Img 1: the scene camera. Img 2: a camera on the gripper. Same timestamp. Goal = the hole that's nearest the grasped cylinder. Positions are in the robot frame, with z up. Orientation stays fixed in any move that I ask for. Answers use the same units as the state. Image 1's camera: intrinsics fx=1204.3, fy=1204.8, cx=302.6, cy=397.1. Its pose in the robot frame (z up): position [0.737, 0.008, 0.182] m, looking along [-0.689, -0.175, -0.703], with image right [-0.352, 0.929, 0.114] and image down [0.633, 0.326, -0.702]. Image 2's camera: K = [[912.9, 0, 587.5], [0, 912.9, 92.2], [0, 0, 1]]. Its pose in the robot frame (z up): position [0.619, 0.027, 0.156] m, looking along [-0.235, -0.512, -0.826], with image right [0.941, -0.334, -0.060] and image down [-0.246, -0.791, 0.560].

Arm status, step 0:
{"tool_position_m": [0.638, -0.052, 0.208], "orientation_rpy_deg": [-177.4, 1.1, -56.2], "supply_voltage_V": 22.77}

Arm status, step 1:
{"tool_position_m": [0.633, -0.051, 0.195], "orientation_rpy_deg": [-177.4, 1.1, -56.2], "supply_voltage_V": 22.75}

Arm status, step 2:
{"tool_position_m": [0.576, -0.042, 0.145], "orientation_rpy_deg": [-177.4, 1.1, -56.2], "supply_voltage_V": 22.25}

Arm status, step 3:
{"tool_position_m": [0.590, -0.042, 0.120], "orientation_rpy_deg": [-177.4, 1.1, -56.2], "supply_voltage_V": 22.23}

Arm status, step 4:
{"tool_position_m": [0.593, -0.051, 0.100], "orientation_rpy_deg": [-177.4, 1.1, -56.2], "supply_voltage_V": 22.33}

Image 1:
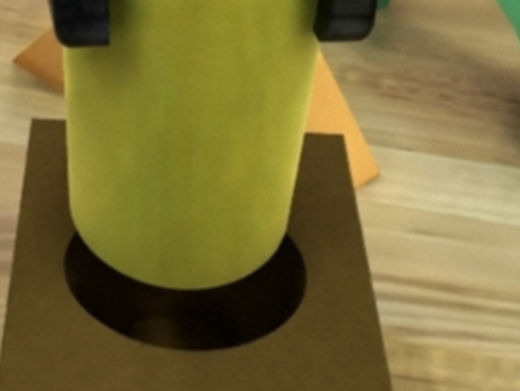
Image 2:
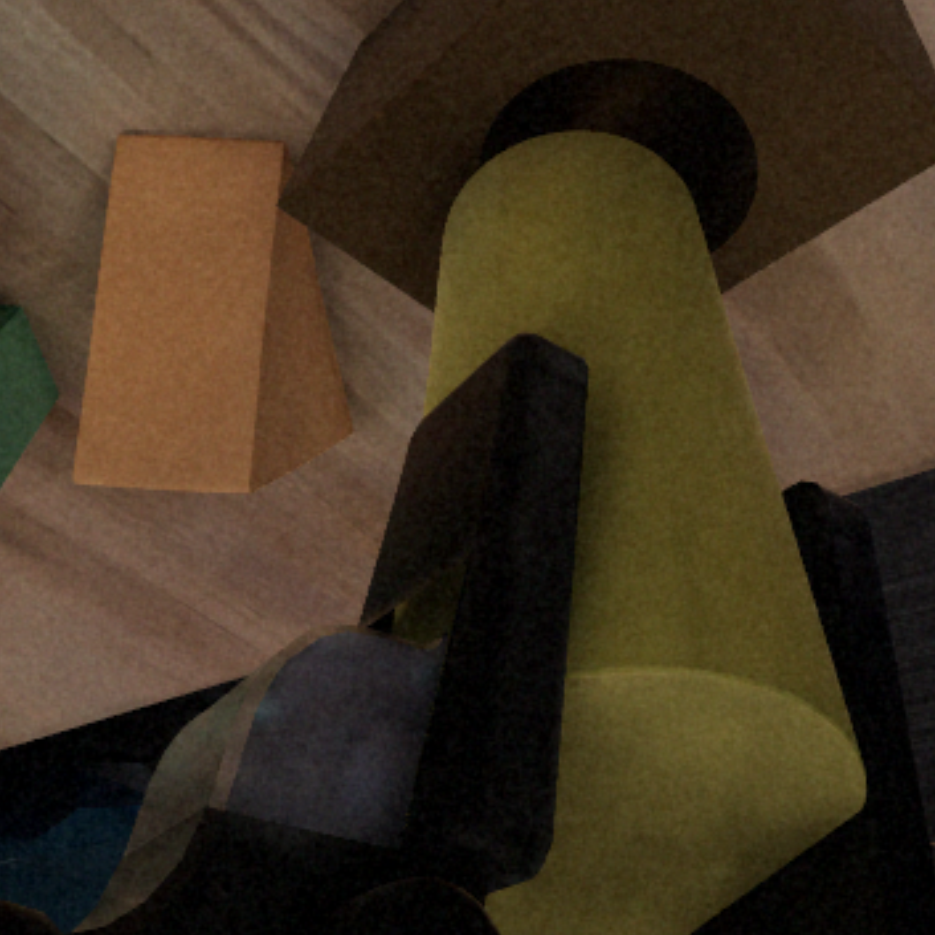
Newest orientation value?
[-177.4, 1.1, -56.2]

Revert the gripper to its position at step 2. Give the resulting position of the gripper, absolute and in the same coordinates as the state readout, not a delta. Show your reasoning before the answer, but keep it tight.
Now at [0.593, -0.051, 0.100]
Move by [-0.017, 0.009, 0.045]
x: 0.593 - 0.017 = 0.576
y: -0.051 + 0.009 = -0.042
z: 0.100 + 0.045 = 0.145
=> [0.576, -0.042, 0.145]

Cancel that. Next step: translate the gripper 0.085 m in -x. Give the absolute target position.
[0.508, -0.051, 0.100]

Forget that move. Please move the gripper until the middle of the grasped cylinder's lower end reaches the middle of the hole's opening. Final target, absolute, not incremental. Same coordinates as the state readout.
[0.602, -0.045, 0.095]
